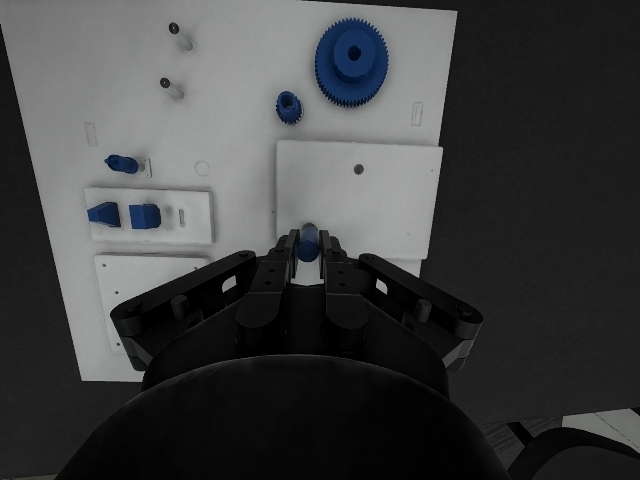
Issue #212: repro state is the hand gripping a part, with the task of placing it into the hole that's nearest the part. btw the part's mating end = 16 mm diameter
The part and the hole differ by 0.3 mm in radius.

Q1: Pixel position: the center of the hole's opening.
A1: (309, 231)

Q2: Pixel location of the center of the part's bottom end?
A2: (310, 235)

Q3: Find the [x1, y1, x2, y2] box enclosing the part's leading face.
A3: [301, 226, 318, 243]

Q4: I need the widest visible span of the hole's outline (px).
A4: 17

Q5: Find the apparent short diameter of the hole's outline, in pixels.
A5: 17

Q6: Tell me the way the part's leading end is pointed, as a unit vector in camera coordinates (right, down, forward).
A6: [-0.01, -0.26, 0.97]

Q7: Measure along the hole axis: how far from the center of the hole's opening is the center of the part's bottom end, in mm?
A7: Unclear when looking along the axis: about 3 to 23 mm. A side view would help.

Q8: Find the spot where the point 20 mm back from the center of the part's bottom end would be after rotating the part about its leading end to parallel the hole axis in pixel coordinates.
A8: (309, 239)

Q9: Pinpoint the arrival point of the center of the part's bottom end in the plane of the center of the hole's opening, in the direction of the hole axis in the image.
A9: (310, 233)

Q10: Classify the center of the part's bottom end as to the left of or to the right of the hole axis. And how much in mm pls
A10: 1.3 mm right

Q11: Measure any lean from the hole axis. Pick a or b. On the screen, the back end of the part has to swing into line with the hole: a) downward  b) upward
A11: b

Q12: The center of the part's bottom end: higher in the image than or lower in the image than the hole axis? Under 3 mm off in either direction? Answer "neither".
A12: neither

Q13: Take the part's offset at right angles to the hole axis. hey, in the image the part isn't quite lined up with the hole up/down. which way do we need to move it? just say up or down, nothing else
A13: up

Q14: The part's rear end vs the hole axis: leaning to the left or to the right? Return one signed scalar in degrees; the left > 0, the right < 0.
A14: 0.5

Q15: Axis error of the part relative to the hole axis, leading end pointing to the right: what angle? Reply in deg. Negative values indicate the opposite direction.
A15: 0.5
